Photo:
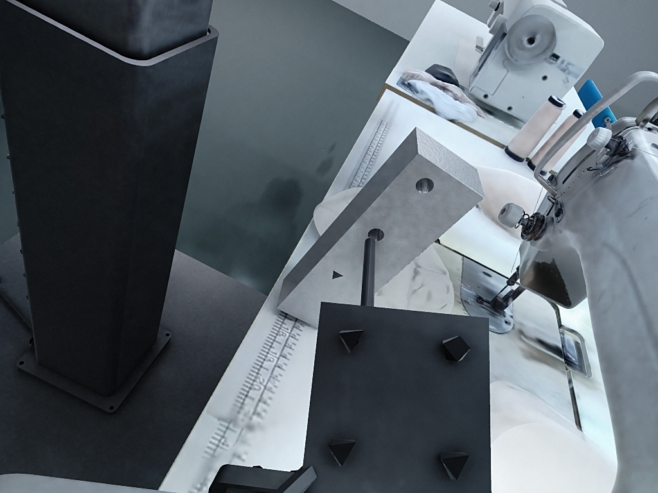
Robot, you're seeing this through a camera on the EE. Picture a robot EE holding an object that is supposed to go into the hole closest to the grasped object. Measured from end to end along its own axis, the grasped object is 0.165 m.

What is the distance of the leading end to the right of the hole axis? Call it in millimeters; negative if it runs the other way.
-4

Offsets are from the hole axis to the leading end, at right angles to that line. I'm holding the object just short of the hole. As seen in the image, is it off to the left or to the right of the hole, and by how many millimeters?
To the left, 4 mm

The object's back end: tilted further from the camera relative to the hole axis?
No

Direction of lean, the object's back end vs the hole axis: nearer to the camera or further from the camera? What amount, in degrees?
Nearer, 11°
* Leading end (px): [369, 242]
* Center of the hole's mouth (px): [376, 234]
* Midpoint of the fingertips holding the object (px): [363, 388]
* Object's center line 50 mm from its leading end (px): [368, 287]
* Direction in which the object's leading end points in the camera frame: [0.10, -0.50, 0.86]
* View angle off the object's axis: 29°
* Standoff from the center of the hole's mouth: 8 mm
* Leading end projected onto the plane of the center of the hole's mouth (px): [370, 235]
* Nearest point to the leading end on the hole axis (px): [375, 242]
